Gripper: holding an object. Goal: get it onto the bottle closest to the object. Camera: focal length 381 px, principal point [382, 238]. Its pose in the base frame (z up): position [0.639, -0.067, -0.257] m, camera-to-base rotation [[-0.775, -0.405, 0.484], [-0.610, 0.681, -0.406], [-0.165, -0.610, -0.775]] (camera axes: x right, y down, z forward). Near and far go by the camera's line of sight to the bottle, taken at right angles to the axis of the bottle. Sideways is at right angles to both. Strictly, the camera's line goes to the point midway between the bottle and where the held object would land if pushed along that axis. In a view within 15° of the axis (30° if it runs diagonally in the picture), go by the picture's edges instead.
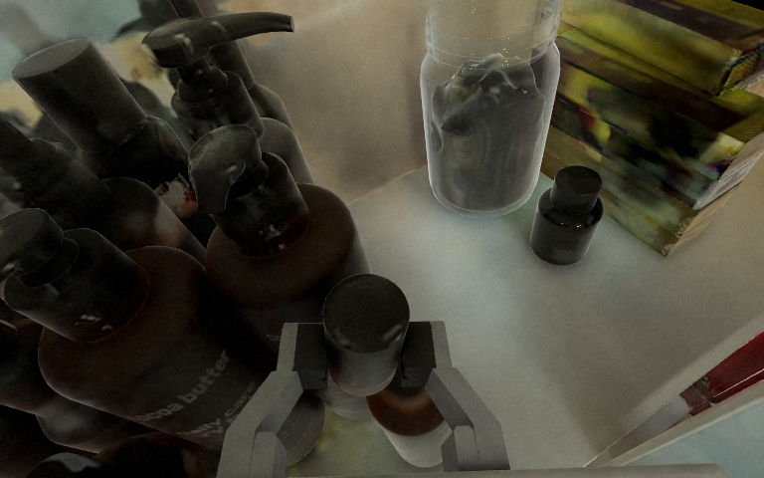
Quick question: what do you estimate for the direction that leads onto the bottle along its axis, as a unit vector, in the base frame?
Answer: [0.00, 0.00, -1.00]
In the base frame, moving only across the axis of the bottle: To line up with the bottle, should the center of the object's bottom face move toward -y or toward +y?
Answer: -y
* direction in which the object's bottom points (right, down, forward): [-0.07, 0.60, 0.79]
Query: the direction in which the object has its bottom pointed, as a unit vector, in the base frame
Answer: [0.19, 0.13, -0.97]
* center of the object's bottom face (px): [362, 361]
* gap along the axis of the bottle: 30.5 mm
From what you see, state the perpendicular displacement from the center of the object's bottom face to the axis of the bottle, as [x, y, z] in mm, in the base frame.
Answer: [-10.8, -10.0, 0.0]
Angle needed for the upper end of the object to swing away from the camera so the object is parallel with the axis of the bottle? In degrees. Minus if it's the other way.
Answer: 6
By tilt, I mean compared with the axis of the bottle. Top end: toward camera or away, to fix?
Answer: away
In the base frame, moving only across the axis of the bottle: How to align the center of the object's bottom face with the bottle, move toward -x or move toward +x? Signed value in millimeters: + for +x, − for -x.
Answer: -10.8
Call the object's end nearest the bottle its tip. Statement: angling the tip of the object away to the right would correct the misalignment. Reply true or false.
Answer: true
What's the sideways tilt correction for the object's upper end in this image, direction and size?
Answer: Left, 12°
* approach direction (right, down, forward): [0.17, 0.61, 0.78]
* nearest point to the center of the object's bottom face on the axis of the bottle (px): [398, 356]
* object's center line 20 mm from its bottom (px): [364, 342]
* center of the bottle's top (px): [407, 381]
